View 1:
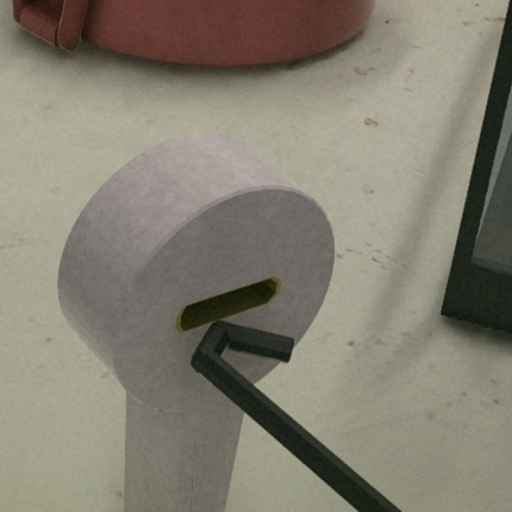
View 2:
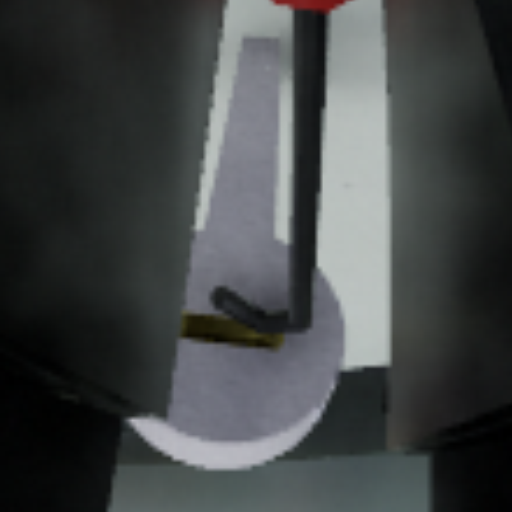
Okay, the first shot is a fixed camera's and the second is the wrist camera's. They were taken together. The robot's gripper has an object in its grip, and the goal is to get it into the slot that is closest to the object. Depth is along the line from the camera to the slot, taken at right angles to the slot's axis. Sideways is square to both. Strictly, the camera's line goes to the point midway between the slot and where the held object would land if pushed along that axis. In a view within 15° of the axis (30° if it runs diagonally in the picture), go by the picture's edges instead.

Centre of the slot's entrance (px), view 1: (229, 303)
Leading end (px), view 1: (210, 327)
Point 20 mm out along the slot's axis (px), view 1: (292, 364)
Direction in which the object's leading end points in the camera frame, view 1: [-0.63, -0.47, 0.62]
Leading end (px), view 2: (263, 327)
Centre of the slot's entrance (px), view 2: (228, 331)
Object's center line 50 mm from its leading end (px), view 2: (259, 212)
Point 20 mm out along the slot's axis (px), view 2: (234, 294)
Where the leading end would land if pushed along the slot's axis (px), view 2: (261, 334)
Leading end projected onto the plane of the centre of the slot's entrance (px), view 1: (197, 314)
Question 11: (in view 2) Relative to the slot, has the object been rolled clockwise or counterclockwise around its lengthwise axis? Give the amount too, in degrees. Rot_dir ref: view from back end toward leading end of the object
Clockwise, 6°
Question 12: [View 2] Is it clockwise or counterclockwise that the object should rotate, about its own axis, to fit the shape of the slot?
Counterclockwise
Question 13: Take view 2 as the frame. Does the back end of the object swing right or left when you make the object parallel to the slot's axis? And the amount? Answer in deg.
Right, 6°
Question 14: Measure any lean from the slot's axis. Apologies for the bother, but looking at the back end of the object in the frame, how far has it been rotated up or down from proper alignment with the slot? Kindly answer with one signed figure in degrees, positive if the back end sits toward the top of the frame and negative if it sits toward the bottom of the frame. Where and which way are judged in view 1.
+4°
